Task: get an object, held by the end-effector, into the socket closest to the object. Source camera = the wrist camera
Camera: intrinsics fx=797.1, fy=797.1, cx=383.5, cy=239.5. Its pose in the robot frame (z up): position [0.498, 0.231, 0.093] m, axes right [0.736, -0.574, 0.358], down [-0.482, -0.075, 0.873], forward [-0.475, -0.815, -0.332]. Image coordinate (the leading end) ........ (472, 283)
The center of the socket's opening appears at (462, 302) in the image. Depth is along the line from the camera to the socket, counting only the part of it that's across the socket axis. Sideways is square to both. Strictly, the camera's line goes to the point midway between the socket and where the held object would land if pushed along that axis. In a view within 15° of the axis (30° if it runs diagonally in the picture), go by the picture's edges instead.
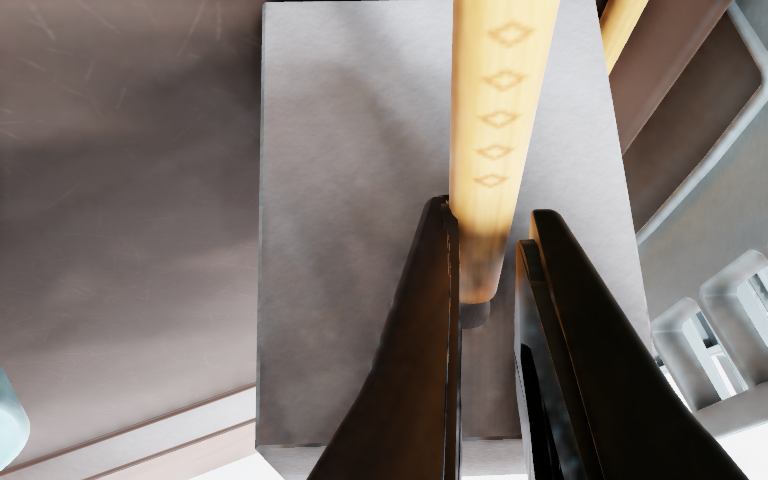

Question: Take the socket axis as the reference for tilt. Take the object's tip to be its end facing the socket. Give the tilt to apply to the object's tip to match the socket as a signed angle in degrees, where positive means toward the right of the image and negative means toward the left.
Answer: -5°

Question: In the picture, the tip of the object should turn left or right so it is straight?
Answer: left

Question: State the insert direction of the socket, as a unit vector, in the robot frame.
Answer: [-0.64, -0.77, 0.00]

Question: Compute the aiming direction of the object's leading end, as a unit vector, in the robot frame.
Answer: [-0.58, -0.81, 0.05]

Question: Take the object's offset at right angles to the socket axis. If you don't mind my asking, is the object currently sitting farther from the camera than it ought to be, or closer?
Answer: farther

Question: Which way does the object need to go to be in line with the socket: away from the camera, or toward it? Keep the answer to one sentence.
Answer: It needs to go toward the camera.

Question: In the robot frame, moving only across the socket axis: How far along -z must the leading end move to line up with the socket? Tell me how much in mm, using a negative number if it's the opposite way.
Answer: -1.5
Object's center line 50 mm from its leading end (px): (495, 89)
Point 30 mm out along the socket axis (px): (495, 223)
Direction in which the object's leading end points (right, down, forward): [0.06, 0.39, 0.92]
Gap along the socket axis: 2.7 mm
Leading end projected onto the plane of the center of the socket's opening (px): (469, 289)
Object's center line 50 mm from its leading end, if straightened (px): (550, 100)
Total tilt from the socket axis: 6 degrees
